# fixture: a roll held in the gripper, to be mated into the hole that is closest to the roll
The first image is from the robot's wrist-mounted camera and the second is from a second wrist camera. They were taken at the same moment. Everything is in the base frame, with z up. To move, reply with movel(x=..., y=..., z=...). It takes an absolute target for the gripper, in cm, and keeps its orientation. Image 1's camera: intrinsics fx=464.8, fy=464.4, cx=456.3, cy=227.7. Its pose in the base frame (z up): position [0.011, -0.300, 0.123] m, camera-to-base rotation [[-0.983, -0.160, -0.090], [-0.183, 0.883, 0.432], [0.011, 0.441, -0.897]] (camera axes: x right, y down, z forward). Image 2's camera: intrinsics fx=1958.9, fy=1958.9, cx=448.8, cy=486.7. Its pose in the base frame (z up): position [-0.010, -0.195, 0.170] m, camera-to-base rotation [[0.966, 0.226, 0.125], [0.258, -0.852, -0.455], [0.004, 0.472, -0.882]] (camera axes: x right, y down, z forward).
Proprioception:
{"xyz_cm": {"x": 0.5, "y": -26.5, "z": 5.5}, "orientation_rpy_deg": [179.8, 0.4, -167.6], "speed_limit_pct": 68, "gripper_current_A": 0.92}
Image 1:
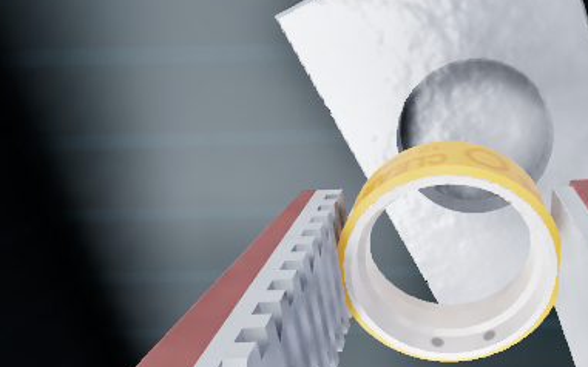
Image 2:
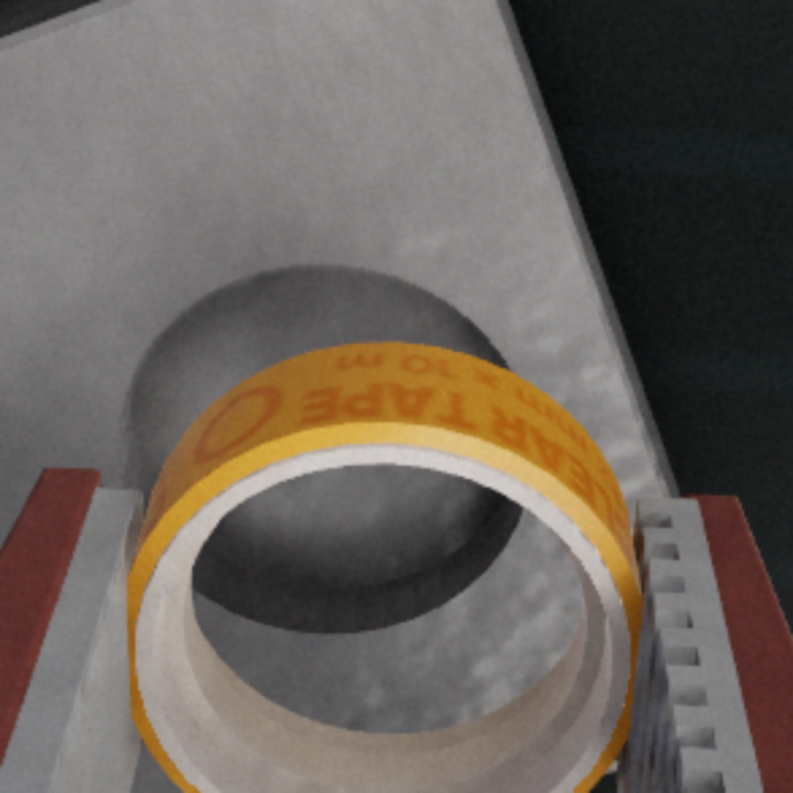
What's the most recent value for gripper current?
0.92 A

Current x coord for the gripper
0.5 cm
